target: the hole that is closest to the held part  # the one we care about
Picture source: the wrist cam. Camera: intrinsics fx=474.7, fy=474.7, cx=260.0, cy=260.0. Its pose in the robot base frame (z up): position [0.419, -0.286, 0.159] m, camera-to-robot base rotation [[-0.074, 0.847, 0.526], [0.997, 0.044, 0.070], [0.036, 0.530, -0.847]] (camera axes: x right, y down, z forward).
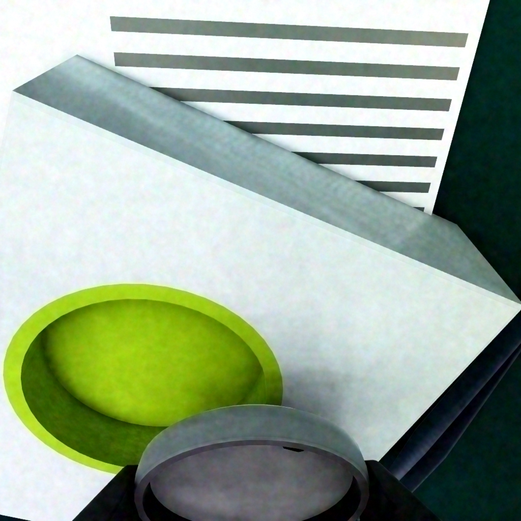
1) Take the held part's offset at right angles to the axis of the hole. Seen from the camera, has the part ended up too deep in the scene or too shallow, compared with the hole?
Too deep
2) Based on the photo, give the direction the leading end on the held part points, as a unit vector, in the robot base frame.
[-0.10, 0.00, -1.00]
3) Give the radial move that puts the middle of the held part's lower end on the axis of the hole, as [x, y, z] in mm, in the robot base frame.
[-8.1, -23.9, 0.0]
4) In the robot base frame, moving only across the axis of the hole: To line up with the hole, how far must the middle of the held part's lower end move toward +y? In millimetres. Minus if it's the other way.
-23.9
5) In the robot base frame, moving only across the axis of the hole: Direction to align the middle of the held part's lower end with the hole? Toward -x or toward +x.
-x
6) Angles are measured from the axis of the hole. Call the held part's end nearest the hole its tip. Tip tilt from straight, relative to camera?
5.6° toward the camera.
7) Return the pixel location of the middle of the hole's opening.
(146, 395)
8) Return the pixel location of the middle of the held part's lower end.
(251, 463)
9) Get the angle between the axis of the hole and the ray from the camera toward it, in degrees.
48.6 deg
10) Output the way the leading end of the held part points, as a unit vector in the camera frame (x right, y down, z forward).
[-0.03, -0.61, 0.79]
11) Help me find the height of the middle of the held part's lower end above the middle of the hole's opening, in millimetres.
10.9 mm
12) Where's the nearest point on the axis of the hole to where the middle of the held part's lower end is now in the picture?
(138, 436)
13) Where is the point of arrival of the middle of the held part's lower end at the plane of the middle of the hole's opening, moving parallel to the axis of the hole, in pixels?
(250, 421)
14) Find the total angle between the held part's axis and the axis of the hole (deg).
5.6 deg
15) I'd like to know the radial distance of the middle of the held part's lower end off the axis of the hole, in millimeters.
25.2 mm
